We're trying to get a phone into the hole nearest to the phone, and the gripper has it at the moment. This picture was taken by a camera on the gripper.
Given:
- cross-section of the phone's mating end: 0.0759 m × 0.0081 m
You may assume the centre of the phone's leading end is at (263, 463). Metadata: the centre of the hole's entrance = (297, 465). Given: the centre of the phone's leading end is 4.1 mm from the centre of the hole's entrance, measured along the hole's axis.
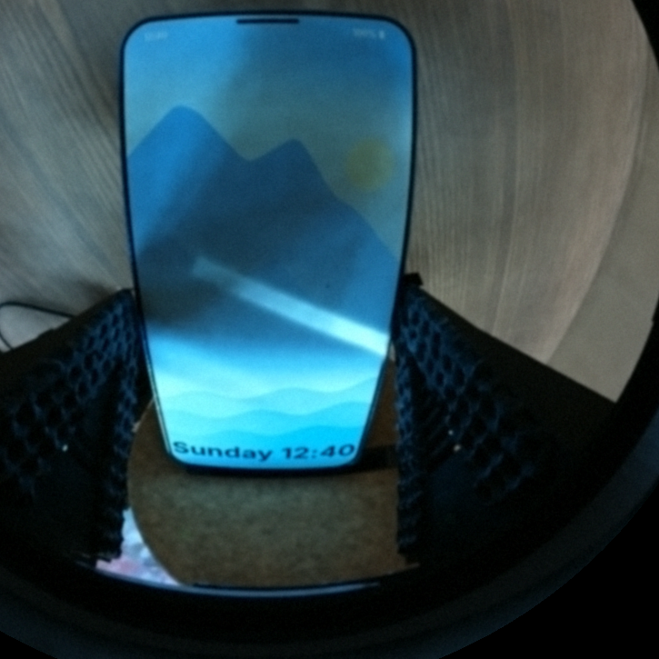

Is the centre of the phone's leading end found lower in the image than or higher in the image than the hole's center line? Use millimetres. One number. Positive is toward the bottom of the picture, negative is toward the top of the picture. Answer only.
-1.2
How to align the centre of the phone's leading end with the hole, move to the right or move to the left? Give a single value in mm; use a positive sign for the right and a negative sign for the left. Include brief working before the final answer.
Leading end at (263, 463), hole at (297, 465)
Gap along the axis ≈ 4.1 mm
Pushed straight in, it lands at (263, 465)
Its miss has a component of 34.6 px to the left
Scale that way ≈ 2.39 px/mm
Offset = 34.6 / 2.39 = 14.5 mm
So: 14.5
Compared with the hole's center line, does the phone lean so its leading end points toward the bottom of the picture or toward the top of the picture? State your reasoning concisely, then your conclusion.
Leading end at (263, 463)
50 mm back along its center line: (266, 381)
If it were straight, that would be at (265, 430)
The difference has a component of 53.7 px toward the top of the picture
At about 2.87 px/mm, that's 53.7 / 2.87 = 18.7 mm
Its tail end leans asin(18.7 / 50) = 22° that way, so its leading end points toward the bottom of the picture
So: down
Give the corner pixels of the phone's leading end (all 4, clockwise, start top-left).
(184, 450), (342, 453), (345, 467), (181, 464)
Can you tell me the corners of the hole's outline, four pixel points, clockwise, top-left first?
(206, 453), (384, 447), (387, 467), (204, 473)
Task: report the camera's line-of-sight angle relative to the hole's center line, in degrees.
12
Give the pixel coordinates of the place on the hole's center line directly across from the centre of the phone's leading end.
(298, 464)
